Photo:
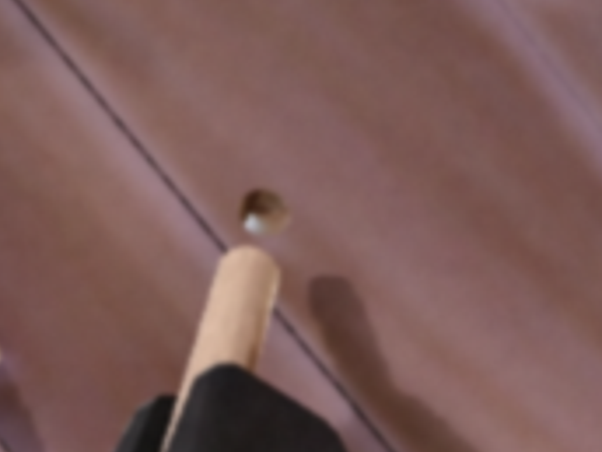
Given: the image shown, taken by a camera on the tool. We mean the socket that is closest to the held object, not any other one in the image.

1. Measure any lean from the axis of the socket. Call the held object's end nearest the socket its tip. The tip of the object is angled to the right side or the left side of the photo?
It is angled to the left side.
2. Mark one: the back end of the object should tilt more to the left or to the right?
left
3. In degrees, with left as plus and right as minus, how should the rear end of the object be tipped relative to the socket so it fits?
+6°
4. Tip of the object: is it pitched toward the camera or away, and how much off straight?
Toward, 7°
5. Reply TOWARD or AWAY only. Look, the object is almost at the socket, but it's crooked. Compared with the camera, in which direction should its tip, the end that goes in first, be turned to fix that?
AWAY
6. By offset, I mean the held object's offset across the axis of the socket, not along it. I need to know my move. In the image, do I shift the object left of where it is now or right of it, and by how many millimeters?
Left of it, 1.0 mm
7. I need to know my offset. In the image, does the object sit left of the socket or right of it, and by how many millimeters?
Right of it, 1.0 mm
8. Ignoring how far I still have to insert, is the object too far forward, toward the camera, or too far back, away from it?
It's too far forward.
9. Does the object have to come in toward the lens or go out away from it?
out
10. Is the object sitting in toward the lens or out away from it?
in
